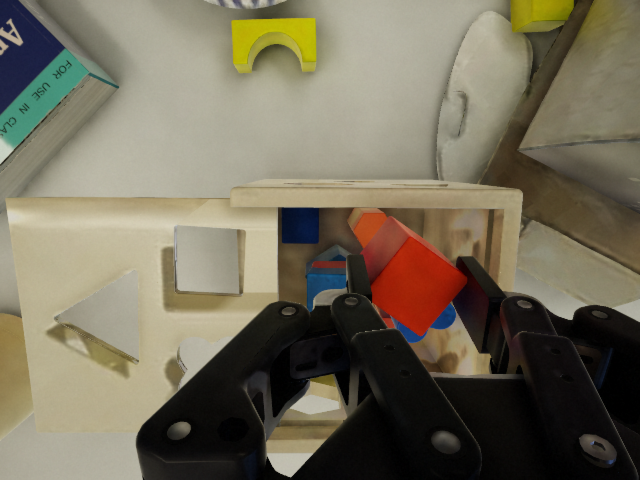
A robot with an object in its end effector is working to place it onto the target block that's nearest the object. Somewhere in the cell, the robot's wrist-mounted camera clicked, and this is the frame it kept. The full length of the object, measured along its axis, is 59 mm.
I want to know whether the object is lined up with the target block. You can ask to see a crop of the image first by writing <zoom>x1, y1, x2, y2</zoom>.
<zoom>340, 190, 450, 300</zoom>
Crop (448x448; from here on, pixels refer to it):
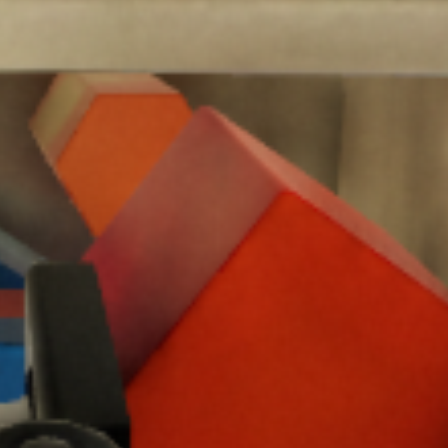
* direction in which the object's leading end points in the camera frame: [0.03, -0.19, 0.98]
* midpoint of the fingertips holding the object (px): (275, 347)

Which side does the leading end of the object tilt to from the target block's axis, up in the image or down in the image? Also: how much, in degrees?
up, 1°

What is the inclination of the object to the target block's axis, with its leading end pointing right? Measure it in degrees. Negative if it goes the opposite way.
3
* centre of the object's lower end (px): (222, 256)

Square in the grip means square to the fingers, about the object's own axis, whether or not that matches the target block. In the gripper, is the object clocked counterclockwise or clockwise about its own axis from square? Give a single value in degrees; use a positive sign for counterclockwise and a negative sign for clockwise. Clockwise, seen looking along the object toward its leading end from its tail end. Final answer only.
-35
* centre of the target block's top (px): (138, 166)
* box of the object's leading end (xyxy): [61, 96, 385, 411]

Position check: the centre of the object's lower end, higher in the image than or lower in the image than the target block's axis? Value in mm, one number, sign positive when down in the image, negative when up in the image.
1
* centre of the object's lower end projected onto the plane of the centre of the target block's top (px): (143, 173)
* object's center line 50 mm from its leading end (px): (300, 370)
